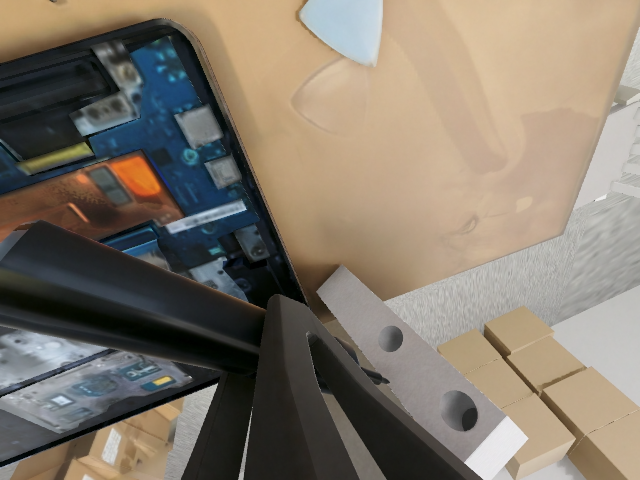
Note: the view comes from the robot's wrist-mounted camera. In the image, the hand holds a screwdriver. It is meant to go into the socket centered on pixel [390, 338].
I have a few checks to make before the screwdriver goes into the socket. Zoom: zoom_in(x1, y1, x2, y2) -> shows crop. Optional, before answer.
zoom_in(280, 240, 520, 480)
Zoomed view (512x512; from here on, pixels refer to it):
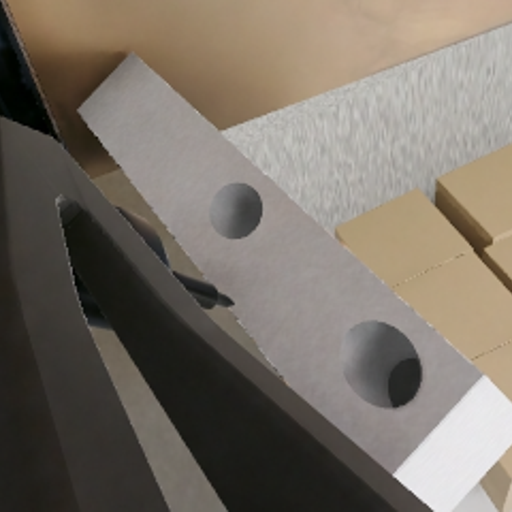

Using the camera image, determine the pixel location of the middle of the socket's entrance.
[235, 210]

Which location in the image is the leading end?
[232, 303]

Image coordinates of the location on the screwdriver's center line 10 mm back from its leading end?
[207, 295]

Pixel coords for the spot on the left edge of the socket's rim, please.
[209, 217]

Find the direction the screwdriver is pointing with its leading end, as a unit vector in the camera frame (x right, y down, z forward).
[0.66, 0.47, 0.59]

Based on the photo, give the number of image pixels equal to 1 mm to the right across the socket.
4.0

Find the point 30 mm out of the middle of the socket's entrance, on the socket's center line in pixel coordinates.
[172, 157]

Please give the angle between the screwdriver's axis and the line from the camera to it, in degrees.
30

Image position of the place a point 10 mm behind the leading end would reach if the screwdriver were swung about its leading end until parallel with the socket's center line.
[211, 289]

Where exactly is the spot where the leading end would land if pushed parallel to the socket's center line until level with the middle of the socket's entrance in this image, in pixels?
[240, 308]

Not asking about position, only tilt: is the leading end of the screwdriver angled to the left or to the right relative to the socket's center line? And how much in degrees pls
6° right

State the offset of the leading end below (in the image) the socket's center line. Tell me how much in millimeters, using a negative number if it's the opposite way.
21.2

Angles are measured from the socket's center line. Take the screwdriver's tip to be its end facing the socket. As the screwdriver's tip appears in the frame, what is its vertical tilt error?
Tip tilted up

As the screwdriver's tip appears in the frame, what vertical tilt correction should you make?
Tip tilted down

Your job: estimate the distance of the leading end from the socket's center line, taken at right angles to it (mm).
21.5
